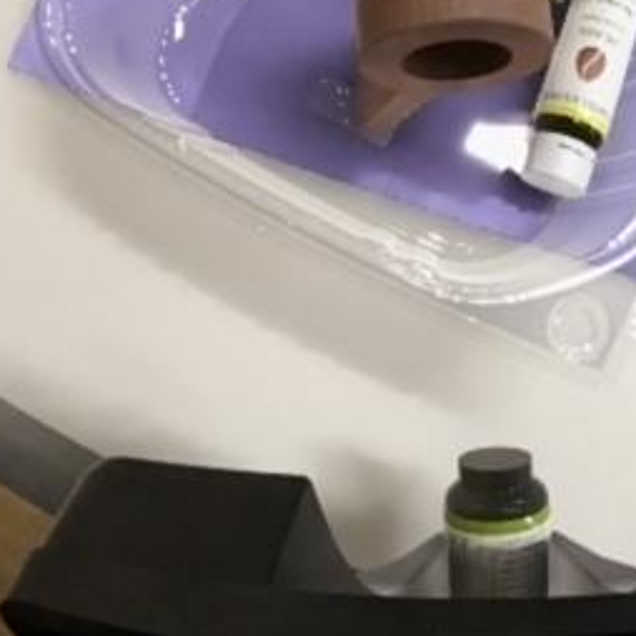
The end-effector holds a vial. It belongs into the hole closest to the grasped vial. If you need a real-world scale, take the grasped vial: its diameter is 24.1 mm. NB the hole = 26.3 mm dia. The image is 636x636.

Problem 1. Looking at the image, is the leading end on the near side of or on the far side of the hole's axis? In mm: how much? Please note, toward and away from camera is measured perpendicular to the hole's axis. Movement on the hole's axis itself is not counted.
0.3 mm to the near side
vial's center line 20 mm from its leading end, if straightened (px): (503, 541)
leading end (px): (495, 457)
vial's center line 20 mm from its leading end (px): (497, 538)
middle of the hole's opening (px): (456, 61)
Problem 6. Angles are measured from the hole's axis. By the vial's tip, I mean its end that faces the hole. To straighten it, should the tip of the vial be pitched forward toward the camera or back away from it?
The tip should be pitched back away from the camera.
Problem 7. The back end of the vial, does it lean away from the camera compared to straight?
Yes
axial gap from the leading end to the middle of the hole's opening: 90.2 mm
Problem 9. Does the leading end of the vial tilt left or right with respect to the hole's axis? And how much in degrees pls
3 degrees right
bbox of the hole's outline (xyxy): [400, 39, 512, 80]
